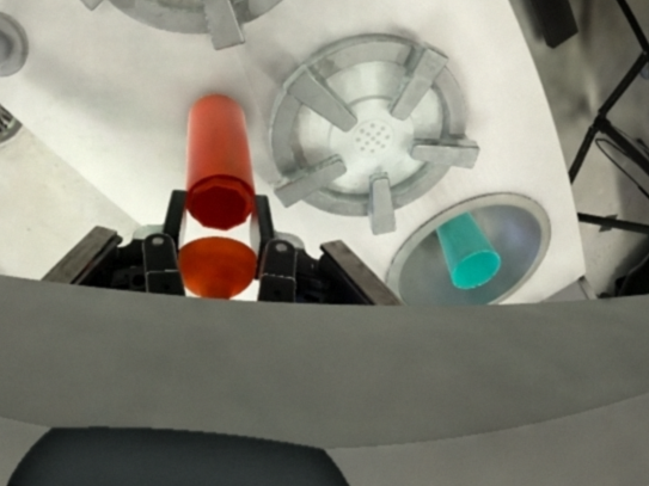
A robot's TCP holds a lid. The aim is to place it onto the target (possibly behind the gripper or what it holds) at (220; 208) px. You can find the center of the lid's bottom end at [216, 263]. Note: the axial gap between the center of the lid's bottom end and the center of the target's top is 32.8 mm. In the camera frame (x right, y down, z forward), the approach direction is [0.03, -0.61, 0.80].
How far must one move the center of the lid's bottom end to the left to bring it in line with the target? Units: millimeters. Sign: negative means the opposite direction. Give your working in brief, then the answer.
Leading end at [216, 263], target at [220, 208]
Gap along the axis ≈ 32.8 mm
Pushed straight on, it lands at [219, 213]
Its miss has a component of 0.6 px to the left
Scale that way ≈ 2.11 px/mm
Offset = 0.6 / 2.11 = 0.3 mm
Answer: -0.3
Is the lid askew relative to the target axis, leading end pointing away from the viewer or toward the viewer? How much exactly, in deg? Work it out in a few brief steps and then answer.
Leading end at [216, 263]
10 mm back along its center line: [215, 282]
If it were straight, that would be at [215, 280]
The difference has a component of 1.2 px away from the viewer
At about 1.6 px/mm, that's 1.2 / 1.6 = 0.7 mm
Its tail end leans asin(0.7 / 10) = 4° that way, so its leading end points toward the viewer
Answer: toward, 4°
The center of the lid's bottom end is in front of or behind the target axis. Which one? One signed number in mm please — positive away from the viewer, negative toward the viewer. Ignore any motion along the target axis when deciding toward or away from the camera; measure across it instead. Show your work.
Leading end at [216, 263], target at [220, 208]
Gap along the axis ≈ 32.8 mm
Pushed straight on, it lands at [219, 213]
Its miss has a component of 5.1 px away from the viewer
Scale that way ≈ 1.61 px/mm
Offset = 5.1 / 1.61 = 3.2 mm
Answer: 3.2
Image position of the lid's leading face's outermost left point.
[174, 260]
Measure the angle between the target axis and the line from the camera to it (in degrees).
40°
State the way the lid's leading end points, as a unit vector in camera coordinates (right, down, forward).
[0.03, -0.66, 0.75]
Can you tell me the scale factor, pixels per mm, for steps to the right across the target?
2.1
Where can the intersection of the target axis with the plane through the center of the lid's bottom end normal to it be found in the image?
[217, 258]
